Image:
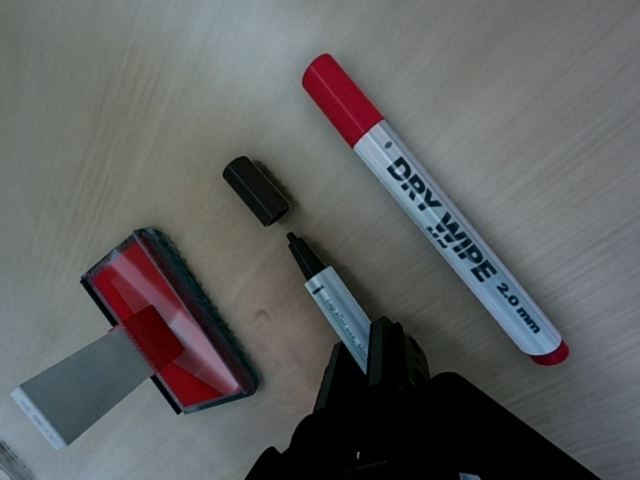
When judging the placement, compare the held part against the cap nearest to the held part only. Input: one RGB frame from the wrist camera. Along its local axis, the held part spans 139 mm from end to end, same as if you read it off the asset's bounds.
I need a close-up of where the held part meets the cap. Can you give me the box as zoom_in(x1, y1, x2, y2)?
zoom_in(230, 190, 340, 300)
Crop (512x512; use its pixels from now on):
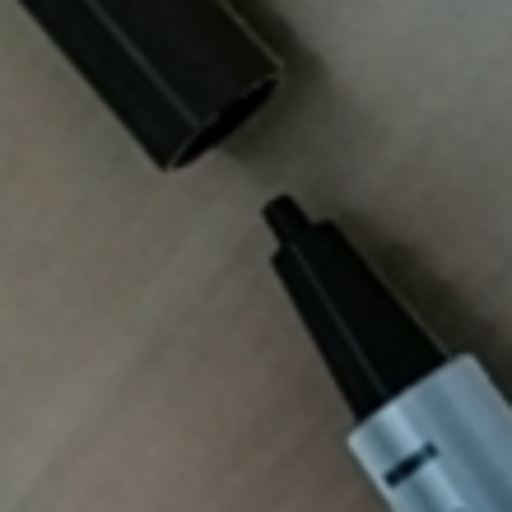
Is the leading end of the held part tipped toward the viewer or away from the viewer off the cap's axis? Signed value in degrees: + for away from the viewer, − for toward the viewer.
11
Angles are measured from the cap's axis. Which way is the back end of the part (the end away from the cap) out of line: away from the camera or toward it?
Toward it
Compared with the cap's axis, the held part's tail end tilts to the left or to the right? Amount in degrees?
6° left
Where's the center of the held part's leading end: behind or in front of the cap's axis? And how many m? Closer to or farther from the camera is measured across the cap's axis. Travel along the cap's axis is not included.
Can't tell exactly from this view: probably between 0.0010 m in front and 0.0130 m behind. I'd look again from closer, or from another side.
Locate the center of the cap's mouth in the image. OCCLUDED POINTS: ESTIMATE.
(226, 123)
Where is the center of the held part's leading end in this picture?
(274, 202)
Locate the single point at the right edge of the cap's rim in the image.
(278, 78)
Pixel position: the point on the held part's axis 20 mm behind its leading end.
(381, 357)
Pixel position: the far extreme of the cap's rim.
(232, 130)
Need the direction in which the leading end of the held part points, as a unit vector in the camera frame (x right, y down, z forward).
[-0.57, -0.80, 0.18]
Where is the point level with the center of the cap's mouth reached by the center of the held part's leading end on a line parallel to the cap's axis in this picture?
(216, 136)
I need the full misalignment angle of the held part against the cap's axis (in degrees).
13
